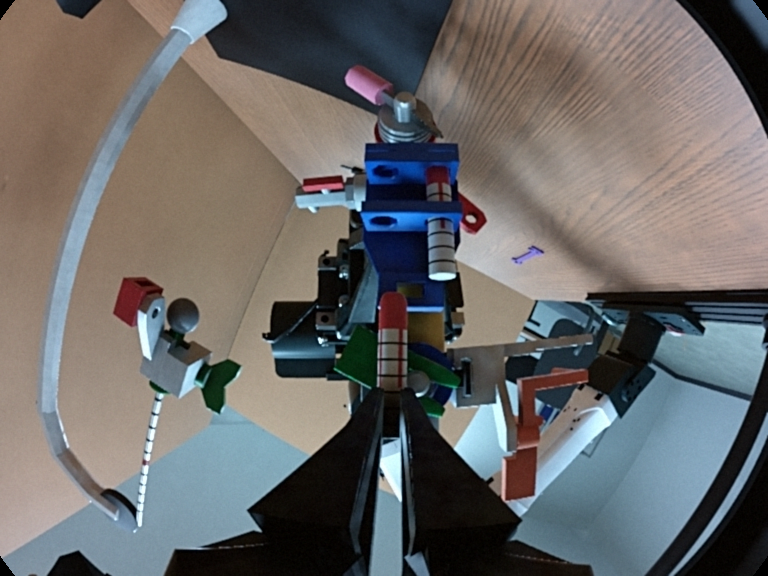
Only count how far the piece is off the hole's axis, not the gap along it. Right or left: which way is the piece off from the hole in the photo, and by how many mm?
Right, 3.7 mm
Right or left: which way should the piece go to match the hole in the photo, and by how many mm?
Left, 3.7 mm
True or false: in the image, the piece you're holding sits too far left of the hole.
False
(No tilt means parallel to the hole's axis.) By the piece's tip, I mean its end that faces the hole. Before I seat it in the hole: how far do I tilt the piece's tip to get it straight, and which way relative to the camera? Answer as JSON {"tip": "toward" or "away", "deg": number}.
{"tip": "toward", "deg": 4}
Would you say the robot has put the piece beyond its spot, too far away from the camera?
No
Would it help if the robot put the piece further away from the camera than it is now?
Yes
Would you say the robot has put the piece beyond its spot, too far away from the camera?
No
